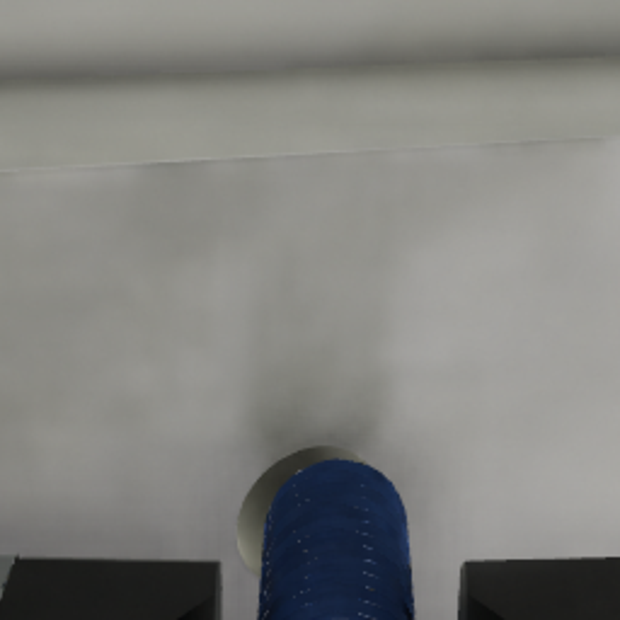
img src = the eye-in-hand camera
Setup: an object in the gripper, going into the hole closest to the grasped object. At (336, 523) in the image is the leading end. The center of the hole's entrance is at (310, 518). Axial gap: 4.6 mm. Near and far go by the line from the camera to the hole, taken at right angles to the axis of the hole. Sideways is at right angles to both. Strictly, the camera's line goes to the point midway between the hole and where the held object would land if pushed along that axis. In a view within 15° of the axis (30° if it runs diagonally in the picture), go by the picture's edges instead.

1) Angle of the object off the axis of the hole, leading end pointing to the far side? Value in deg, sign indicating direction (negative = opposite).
14
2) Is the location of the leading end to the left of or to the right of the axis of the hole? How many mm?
Right, 1.2 mm
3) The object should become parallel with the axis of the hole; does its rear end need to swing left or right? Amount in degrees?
Right, 13°
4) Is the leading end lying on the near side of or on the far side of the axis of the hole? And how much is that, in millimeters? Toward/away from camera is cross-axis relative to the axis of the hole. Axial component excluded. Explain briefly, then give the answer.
Leading end at (336, 523), hole at (310, 518)
Gap along the axis ≈ 4.6 mm
Pushed straight in, it lands at (312, 477)
Its miss has a component of 32.8 px to the near side
Scale that way ≈ 13.99 px/mm
Offset = 32.8 / 13.99 = 2.3 mm
So: Near side, 2.3 mm
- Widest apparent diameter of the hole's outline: 153 px
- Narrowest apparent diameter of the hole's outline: 122 px
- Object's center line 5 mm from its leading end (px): (336, 571)
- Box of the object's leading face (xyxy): [263, 453, 407, 594]
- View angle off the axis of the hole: 38°
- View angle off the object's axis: 28°
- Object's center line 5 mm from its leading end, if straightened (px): (363, 578)
